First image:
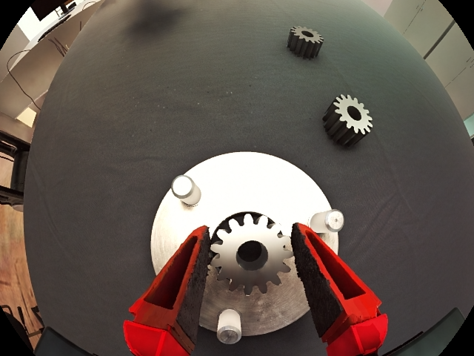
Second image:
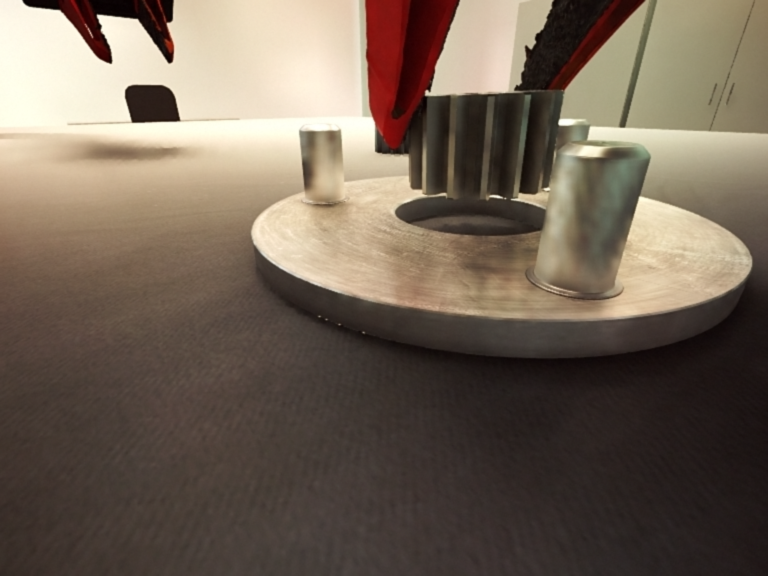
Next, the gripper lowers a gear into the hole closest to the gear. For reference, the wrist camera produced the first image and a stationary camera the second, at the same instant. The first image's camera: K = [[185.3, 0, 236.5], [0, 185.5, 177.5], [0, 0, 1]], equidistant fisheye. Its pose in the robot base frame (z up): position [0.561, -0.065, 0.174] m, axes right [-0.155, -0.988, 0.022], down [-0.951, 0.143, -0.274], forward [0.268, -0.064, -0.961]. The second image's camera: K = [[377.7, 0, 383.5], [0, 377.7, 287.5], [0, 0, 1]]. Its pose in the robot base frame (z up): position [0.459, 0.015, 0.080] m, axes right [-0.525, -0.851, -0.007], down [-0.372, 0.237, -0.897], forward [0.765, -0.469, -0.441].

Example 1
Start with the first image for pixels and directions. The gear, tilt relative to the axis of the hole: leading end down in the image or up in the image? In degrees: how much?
Up, 1 degree
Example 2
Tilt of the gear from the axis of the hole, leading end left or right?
Right
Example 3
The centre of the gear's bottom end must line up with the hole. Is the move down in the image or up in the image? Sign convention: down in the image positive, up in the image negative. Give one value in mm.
0
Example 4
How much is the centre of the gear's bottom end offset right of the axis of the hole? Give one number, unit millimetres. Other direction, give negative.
0
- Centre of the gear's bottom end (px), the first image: [249, 250]
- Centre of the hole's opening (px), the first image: [248, 248]
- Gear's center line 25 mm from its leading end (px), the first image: [252, 255]
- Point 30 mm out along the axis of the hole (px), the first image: [252, 254]
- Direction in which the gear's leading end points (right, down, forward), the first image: [0.02, 0.27, 0.96]
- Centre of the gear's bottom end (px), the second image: [476, 183]
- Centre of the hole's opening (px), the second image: [472, 210]
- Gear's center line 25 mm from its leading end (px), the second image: [482, 94]
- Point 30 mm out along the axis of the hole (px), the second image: [482, 108]
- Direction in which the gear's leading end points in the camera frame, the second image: [0.04, 0.89, 0.46]
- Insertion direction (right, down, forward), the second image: [0.01, 0.90, 0.44]
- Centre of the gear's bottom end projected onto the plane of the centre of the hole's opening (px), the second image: [473, 210]
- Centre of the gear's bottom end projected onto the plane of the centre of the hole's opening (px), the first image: [248, 248]
